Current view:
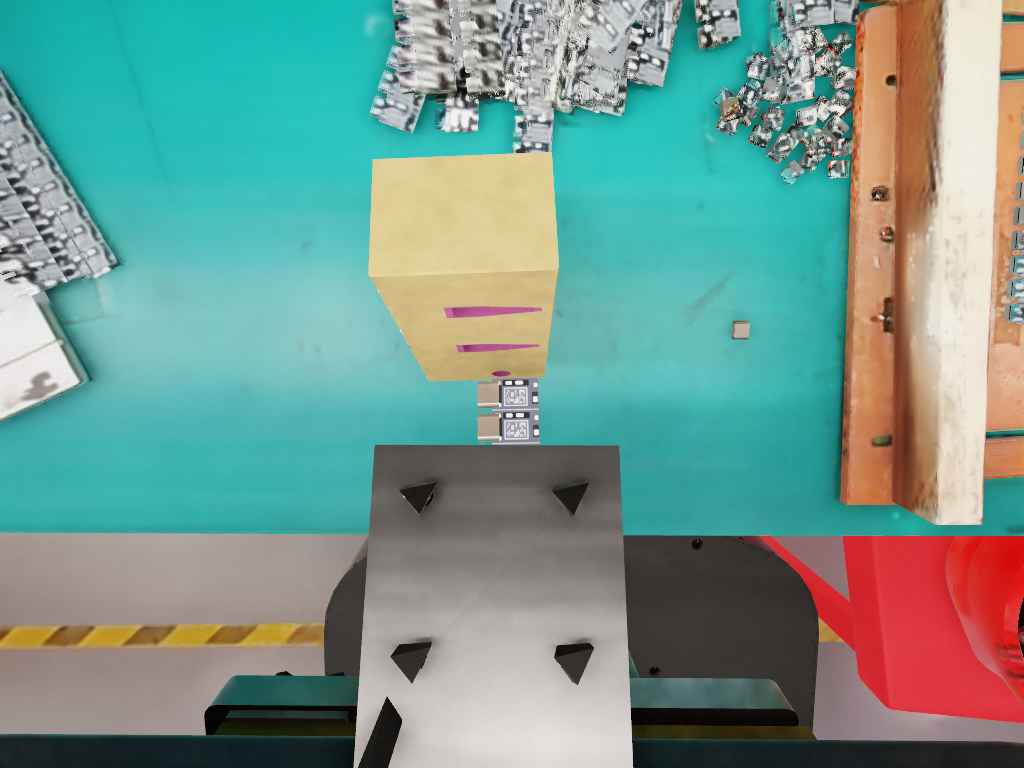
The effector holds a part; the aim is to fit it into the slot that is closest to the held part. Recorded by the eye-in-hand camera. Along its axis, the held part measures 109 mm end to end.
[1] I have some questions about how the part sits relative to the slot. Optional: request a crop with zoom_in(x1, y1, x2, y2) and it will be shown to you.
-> zoom_in(440, 310, 590, 460)
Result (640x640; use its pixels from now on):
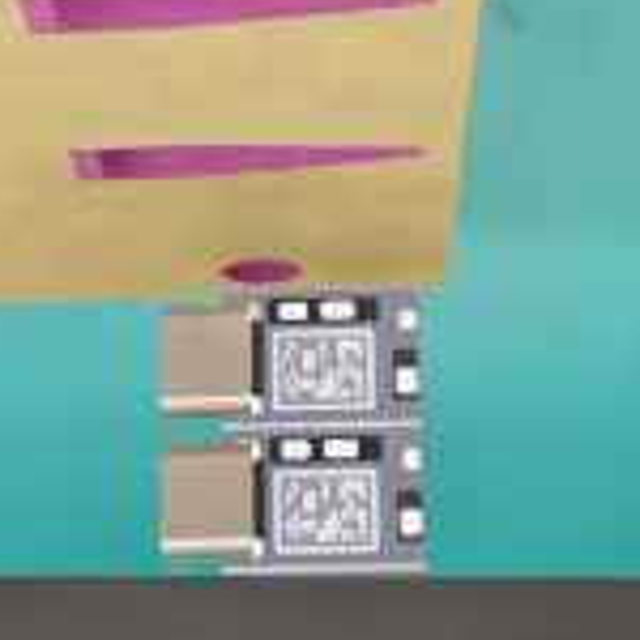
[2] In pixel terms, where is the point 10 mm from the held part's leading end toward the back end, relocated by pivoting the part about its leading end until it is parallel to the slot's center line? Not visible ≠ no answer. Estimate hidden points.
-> (293, 417)
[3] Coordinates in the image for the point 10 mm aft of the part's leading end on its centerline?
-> (293, 417)
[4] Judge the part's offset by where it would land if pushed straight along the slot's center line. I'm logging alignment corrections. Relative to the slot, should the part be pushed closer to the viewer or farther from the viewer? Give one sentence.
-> It should be pushed farther from the viewer.
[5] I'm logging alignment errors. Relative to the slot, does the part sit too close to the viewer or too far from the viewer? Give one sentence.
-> It sits too close to the viewer.
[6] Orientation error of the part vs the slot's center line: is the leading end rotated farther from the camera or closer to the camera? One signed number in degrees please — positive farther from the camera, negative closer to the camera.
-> 0
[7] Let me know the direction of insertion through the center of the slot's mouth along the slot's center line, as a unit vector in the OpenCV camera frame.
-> [-0.03, -0.96, 0.28]
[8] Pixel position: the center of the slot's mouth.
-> (247, 158)
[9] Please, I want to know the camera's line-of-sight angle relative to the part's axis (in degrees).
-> 73
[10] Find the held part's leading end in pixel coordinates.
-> (289, 290)
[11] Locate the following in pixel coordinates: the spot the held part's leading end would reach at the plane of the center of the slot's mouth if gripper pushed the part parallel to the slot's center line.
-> (284, 150)
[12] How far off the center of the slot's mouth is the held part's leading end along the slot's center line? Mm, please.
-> 11 mm
